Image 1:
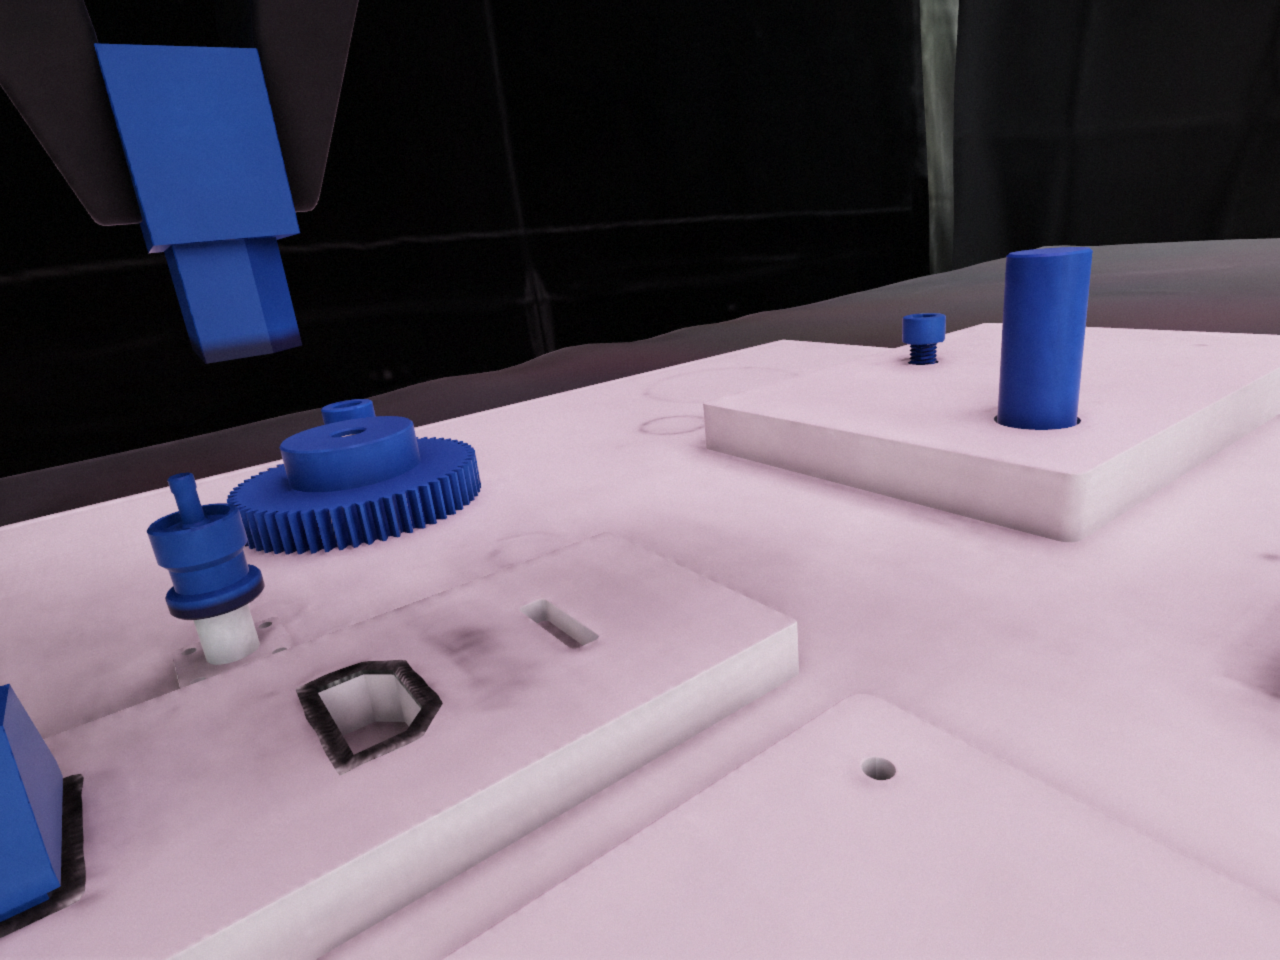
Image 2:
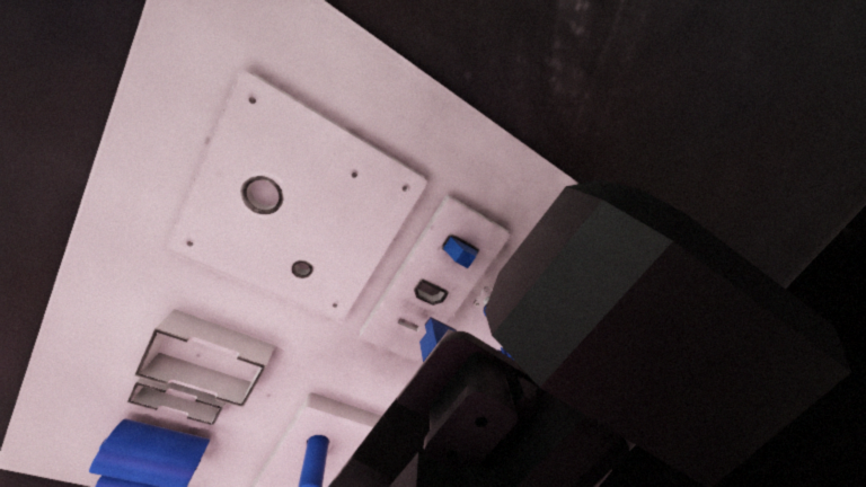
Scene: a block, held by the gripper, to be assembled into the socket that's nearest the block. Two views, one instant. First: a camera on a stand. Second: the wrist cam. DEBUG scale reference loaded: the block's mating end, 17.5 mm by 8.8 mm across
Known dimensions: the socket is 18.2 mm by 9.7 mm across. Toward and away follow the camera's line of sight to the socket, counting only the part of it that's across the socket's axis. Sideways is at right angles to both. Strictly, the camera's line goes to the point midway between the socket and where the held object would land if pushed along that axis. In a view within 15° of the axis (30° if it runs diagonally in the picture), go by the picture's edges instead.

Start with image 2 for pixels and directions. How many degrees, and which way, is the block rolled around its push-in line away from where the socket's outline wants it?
4° clockwise.
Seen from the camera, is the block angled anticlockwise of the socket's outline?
No
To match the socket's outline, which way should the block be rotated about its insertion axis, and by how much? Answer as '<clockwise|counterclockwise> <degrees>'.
counterclockwise 4
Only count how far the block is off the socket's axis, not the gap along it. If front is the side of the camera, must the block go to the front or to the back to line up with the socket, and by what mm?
To the back, 5.6 mm.
